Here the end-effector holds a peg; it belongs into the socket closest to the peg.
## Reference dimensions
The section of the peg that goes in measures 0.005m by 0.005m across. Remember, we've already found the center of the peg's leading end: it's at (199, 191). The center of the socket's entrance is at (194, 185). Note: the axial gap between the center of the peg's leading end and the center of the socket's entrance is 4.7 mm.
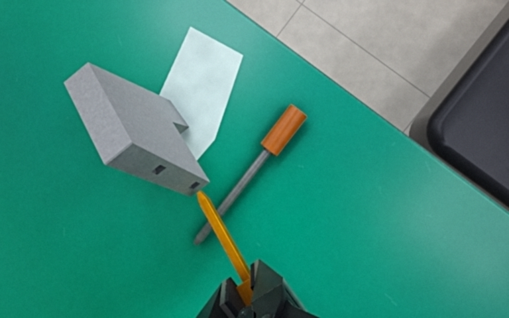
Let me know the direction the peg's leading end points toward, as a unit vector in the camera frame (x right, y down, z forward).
[-0.51, -0.80, 0.31]
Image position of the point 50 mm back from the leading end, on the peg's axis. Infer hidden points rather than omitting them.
(244, 272)
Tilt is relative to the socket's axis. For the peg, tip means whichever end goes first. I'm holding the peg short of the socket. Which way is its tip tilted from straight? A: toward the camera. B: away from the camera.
A
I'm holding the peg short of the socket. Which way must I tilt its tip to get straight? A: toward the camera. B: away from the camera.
B
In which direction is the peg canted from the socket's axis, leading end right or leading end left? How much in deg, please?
Right, 2°
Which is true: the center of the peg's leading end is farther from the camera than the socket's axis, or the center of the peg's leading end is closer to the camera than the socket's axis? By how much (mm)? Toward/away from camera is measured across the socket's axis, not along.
0 mm
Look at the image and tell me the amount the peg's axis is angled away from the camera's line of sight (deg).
72°
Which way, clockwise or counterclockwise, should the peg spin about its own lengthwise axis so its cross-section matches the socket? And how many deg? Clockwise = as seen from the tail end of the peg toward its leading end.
Can't tell exactly from this view: somewhere between 46° clockwise and 5° counterclockwise. A closer look or another angle would help.
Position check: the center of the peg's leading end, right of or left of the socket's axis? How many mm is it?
0 mm
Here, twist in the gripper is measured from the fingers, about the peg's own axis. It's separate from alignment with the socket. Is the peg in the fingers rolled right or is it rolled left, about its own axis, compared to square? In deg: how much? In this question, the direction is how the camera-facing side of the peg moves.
Unclear from this view: probably between 42° left and 9° right. A closer look or another angle would help.
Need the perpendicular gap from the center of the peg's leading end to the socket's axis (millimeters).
0 mm
